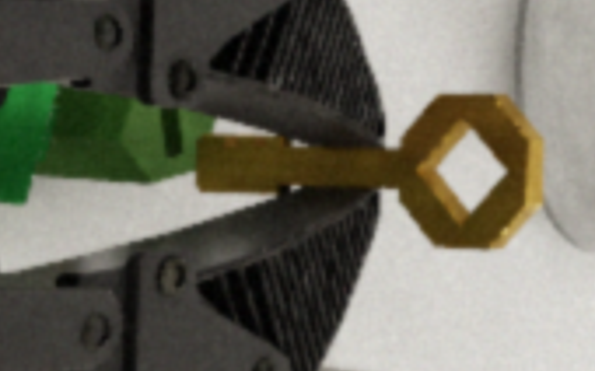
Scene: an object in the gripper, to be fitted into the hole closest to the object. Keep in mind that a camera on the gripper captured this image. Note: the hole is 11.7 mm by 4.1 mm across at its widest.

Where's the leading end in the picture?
(197, 162)

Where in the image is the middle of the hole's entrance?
(171, 126)

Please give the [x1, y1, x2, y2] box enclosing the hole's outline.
[158, 94, 184, 158]

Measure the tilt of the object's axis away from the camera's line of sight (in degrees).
42.4

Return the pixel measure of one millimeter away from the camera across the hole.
4.3

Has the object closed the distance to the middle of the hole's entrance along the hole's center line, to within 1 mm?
No

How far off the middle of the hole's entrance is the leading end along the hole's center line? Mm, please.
4.5 mm

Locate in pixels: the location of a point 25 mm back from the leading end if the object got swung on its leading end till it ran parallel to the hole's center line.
(300, 169)

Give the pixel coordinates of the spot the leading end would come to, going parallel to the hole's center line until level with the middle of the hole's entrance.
(180, 161)

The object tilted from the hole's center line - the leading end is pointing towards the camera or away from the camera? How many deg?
0.6° away

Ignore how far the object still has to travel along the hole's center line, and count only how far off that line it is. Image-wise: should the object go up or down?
Up

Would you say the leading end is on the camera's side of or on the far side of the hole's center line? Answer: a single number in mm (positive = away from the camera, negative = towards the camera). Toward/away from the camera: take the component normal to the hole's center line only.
+2.9

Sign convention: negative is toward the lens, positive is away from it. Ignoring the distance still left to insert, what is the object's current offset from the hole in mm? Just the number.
2.9

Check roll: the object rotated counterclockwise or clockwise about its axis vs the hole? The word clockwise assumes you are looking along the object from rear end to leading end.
Clockwise

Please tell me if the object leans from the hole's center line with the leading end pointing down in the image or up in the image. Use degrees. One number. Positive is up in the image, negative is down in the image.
-1.5

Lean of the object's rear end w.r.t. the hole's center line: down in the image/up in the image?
Up
